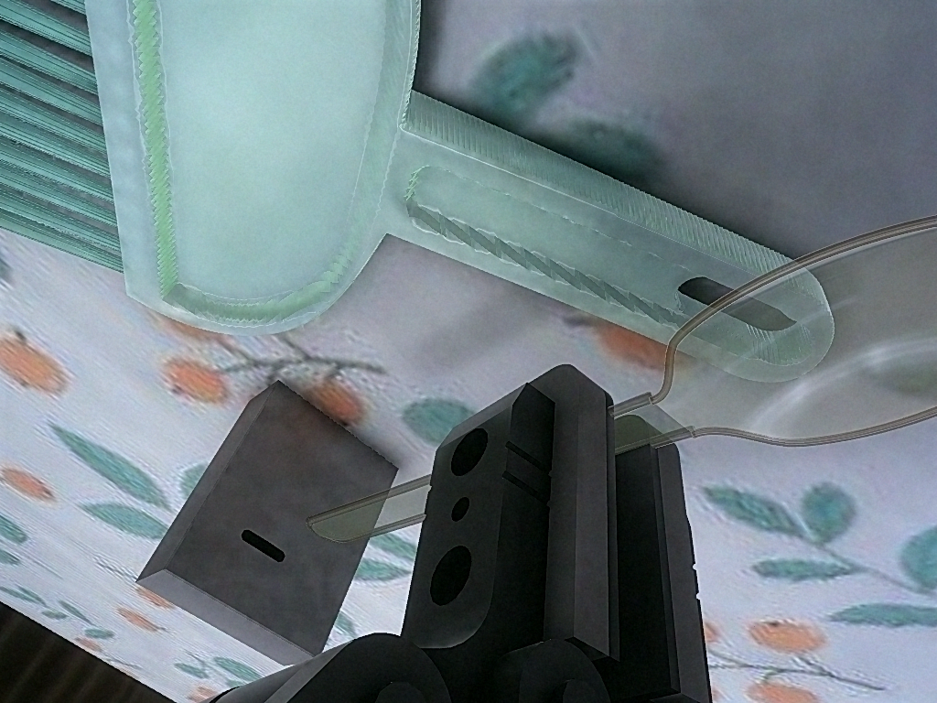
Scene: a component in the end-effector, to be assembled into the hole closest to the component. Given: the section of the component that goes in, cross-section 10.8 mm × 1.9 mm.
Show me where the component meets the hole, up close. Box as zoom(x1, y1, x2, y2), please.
zoom(210, 450, 450, 690)
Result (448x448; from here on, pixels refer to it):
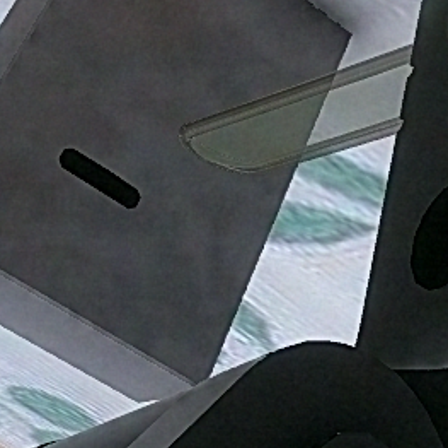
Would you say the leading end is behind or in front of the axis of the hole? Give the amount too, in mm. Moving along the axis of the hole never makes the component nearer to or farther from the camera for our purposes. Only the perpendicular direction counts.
1.6 mm in front
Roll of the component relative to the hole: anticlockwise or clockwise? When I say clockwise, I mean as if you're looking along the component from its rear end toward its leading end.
Anticlockwise
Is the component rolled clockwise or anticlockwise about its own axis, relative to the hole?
Anticlockwise
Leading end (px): x=203, y=156
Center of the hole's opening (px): x=100, y=178
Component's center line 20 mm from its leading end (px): x=305, y=119
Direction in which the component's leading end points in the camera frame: [-0.65, 0.35, 0.68]
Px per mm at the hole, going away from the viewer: 7.6
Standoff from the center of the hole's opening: 26.4 mm
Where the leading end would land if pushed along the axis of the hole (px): x=94, y=198
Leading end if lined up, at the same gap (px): x=209, y=133
